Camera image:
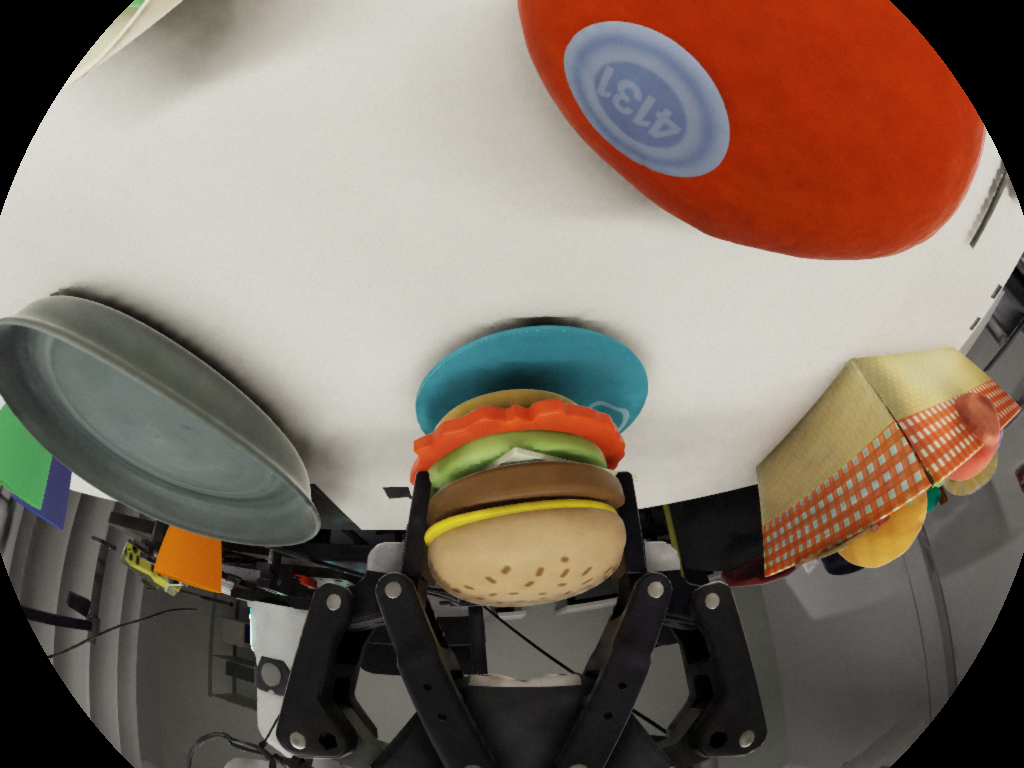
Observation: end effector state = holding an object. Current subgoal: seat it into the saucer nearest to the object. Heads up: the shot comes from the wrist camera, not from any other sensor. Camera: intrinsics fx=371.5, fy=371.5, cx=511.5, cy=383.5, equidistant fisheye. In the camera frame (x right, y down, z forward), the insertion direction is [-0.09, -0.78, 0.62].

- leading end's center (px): (511, 433)
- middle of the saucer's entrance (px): (536, 414)
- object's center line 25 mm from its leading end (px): (518, 491)
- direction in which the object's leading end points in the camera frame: [-0.11, -0.75, 0.65]
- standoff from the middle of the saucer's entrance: 10.2 mm
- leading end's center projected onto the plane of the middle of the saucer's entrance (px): (508, 412)
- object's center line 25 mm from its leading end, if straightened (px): (517, 492)
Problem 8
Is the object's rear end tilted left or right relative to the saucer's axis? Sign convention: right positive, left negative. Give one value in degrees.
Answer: 1.3
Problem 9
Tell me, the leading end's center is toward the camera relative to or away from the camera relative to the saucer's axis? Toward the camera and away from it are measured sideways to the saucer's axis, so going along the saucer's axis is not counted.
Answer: toward
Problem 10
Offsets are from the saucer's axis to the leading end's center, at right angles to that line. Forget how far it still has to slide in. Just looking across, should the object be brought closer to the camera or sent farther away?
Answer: farther away
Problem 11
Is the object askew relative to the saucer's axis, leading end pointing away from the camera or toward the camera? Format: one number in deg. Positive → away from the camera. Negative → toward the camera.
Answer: 1.8
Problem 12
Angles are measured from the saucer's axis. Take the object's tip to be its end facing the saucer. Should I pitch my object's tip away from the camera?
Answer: No.
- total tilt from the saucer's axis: 2.2°
